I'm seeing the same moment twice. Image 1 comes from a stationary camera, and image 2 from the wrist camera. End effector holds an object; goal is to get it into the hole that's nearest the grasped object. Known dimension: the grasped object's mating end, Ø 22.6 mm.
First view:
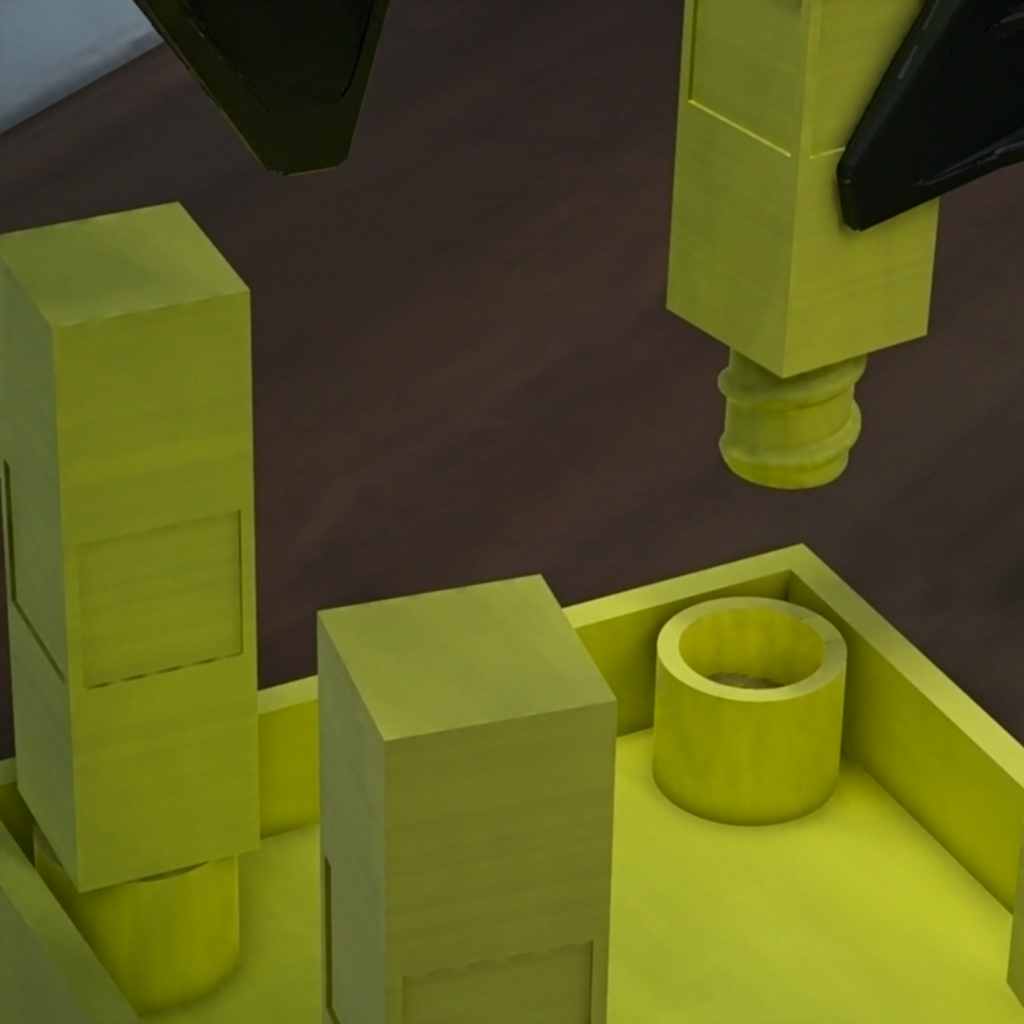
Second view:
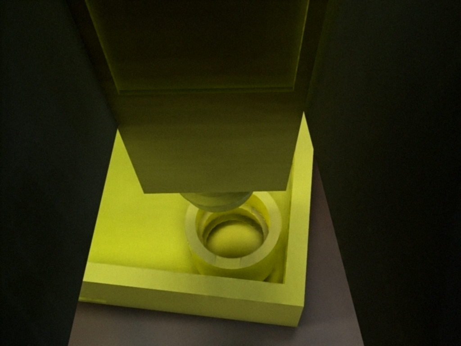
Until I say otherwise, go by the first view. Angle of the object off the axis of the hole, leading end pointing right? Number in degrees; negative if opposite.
-0.9

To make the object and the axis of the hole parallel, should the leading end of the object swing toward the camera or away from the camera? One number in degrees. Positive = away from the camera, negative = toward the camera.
3.3

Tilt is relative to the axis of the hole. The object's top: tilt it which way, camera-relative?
Toward the camera.
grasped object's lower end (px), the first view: [783, 460]
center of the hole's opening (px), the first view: [752, 648]
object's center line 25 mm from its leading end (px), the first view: [794, 322]
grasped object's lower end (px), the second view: [218, 177]
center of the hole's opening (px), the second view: [232, 222]
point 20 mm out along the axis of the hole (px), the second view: [229, 196]
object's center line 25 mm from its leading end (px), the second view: [215, 130]
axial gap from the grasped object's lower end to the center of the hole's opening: 3.71 cm
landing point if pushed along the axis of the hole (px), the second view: [225, 229]
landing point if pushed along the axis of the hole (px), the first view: [772, 649]

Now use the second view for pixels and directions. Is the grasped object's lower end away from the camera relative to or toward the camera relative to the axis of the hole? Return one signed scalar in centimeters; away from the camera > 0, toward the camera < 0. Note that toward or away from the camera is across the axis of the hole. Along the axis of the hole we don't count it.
-0.24

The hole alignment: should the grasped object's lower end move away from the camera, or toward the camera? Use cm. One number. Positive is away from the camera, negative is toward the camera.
0.24
